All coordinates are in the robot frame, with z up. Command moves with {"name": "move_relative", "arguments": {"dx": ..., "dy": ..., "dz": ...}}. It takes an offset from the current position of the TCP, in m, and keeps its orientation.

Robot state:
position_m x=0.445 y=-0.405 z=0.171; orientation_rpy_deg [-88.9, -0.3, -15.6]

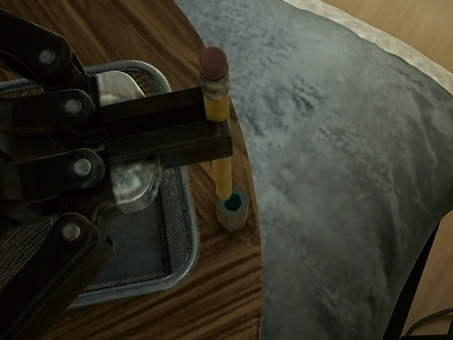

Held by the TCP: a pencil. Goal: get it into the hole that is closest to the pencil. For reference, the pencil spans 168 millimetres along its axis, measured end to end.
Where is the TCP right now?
x=0.445 y=-0.405 z=0.171
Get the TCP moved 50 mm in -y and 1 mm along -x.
{"name": "move_relative", "arguments": {"dx": -0.001, "dy": -0.050, "dz": 0.000}}
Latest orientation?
[-88.9, -0.3, -15.6]
